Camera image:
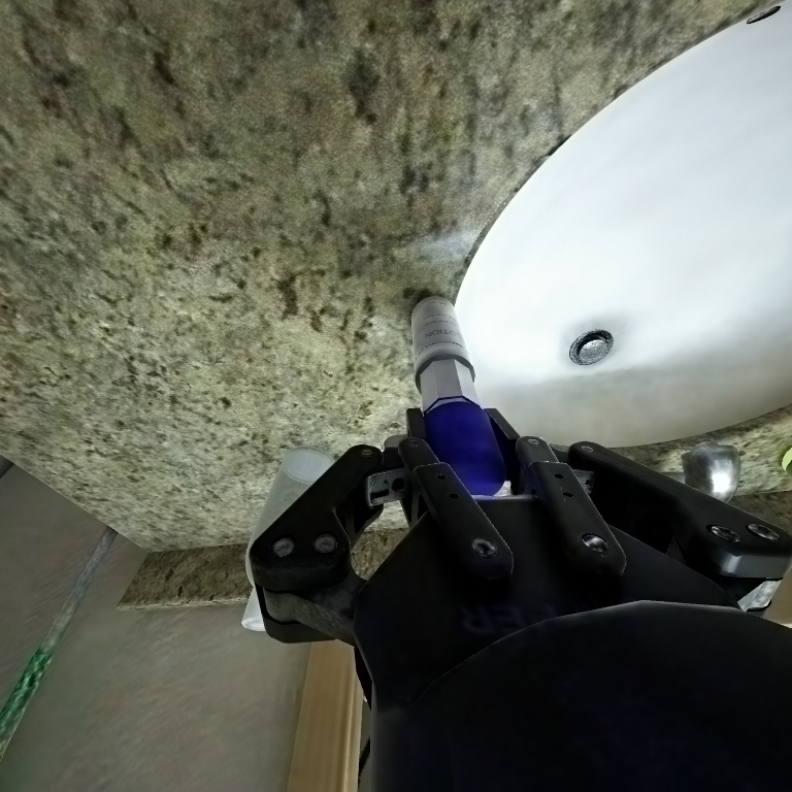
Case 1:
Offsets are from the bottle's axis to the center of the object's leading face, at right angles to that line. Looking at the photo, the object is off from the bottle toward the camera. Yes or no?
No
